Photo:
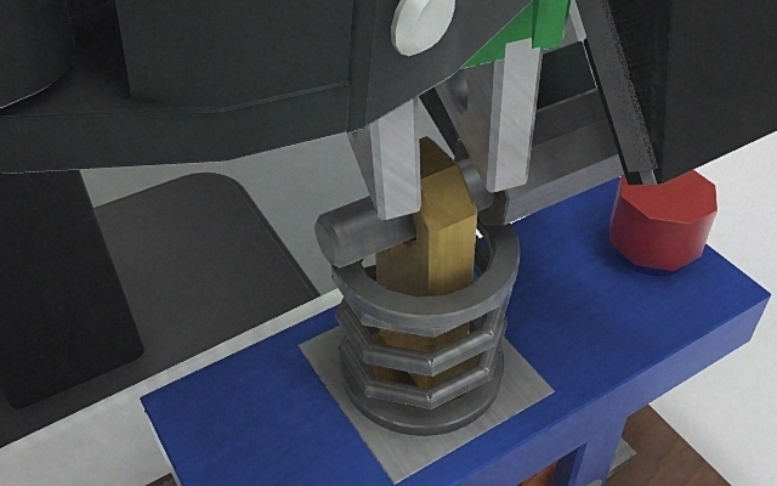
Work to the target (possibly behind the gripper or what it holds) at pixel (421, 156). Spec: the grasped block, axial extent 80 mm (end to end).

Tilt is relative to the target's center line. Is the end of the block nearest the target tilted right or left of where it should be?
right
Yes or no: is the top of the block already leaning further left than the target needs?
yes
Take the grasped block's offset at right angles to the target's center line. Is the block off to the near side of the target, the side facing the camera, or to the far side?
near
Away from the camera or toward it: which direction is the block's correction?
Away from the camera.
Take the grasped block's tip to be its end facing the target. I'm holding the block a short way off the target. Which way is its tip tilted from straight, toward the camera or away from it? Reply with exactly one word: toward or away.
away
